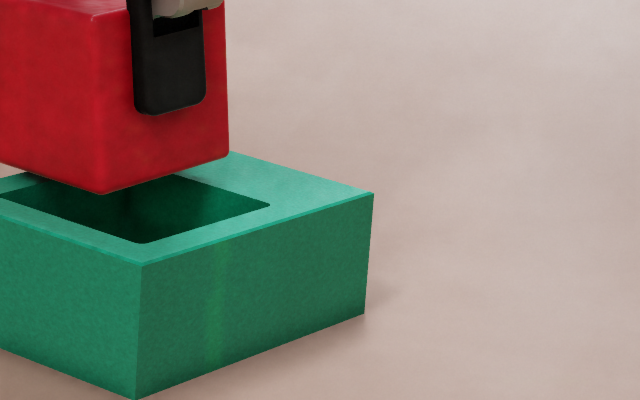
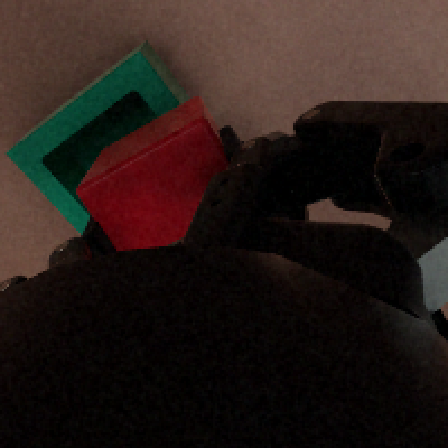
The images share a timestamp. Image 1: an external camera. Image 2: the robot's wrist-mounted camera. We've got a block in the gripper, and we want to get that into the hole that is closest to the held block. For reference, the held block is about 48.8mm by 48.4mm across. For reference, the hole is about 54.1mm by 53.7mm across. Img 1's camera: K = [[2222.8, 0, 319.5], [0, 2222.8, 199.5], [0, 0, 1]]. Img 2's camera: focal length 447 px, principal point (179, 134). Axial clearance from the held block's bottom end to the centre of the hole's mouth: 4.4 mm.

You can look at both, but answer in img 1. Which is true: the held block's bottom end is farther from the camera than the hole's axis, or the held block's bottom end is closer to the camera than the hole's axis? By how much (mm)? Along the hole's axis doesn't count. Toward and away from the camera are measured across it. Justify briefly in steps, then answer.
Img 1: leading end at (110, 160), hole at (135, 200)
Img 2: leading end at (177, 169), hole at (124, 171)
Let g be the gap along the axis, d the offset away from img 1's camera, and s the offset to the right in img 1
s ≈ -7.2 mm
In img 1 it looks 10.9 mm out along the axis: 0.95 g + 0.3 d = 10.9
In img 2 it looks 21.4 mm across the axis (right is positive): 0.99 d + 0.12 s = 21.4
Solving: g = 4.4 mm, d = 22.5 mm
Answer: 22.5 mm farther
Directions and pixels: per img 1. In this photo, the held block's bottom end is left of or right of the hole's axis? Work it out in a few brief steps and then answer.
Leading end at (110, 160), hole at (135, 200)
Gap along the axis ≈ 4.4 mm
Pushed straight in, it lands at (110, 175)
Its miss has a component of 26.0 px left
Scale that way ≈ 3.62 px/mm
Offset = 26.0 / 3.62 = 7.2 mm
Answer: left
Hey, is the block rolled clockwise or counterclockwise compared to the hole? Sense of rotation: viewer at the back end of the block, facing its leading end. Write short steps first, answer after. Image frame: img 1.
Across its leading end, its midline runs from (43, 179) to (174, 141)
Matched to the hole, that would run from (50, 181) to (168, 139)
So it's rolled about 6° clockwise
Answer: clockwise
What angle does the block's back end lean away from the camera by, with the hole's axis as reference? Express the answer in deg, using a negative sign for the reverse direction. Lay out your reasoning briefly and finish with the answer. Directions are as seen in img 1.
If it were straight, the block would be seen about 74° from end-on
It's seen about 73° from end-on
Its back end leans 74 - 73 = 1° closer to the camera, so its leading end points farther from the camera
Answer: -1
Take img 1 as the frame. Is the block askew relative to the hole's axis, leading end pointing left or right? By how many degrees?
5° right
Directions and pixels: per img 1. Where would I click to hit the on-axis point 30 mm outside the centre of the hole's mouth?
(140, 93)
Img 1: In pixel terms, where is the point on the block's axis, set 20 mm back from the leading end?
(107, 91)
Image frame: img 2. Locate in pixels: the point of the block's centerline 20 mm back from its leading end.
(177, 185)
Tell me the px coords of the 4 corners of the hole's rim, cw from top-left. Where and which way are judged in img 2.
(39, 159), (134, 87), (209, 182), (116, 244)
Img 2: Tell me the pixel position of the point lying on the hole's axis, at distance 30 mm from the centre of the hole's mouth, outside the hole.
(115, 202)
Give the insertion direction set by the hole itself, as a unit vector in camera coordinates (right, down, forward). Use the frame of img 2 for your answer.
[0.01, -0.32, 0.95]
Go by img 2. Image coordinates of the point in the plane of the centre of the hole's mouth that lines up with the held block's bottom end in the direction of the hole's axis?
(177, 165)
